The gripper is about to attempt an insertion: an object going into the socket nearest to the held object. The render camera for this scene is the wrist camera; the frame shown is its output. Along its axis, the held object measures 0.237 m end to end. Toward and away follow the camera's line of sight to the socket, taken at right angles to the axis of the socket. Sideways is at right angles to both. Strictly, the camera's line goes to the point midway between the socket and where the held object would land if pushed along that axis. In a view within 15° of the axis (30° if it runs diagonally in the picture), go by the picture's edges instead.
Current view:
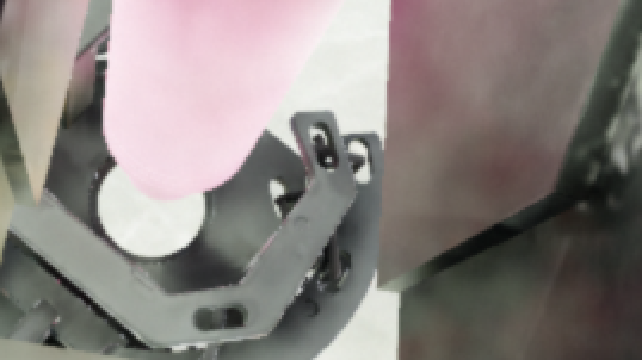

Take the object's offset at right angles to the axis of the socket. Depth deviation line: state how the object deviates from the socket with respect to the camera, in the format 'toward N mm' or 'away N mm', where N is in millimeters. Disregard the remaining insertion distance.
away 5 mm
